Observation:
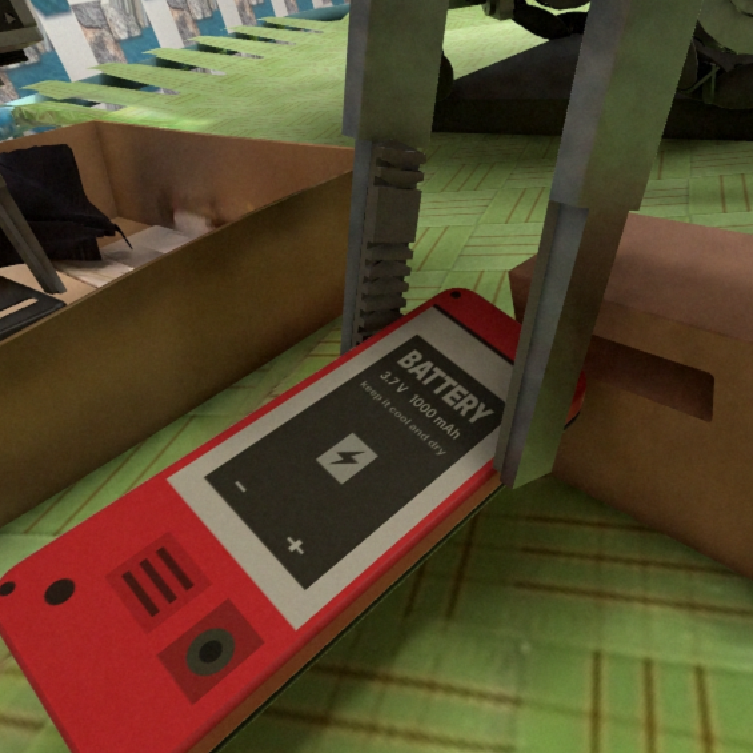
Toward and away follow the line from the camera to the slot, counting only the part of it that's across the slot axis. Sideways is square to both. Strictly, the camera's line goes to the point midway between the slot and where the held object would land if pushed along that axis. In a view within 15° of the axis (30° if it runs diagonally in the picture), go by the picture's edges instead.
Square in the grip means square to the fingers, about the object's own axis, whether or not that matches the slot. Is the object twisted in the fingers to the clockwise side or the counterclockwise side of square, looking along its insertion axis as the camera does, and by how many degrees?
the clockwise side, 14 degrees
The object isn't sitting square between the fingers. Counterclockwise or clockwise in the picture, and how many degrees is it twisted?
Clockwise, 14°
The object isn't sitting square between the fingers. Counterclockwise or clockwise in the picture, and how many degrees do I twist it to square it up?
Counterclockwise, 14°
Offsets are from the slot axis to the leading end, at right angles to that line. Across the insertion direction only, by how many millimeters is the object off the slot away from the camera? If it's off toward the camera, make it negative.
+18.4 mm
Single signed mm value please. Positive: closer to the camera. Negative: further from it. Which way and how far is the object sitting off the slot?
-18.4
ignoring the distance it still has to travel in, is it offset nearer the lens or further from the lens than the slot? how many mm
further from the lens, 18.4 mm
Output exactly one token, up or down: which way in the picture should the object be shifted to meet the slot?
down
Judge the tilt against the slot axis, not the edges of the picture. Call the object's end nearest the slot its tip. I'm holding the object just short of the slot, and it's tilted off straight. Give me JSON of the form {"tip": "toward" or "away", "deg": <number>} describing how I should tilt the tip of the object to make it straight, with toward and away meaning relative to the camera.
{"tip": "away", "deg": 3}
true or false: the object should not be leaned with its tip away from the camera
false
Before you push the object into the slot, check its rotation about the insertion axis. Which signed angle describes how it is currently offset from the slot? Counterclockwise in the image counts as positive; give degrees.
-19°
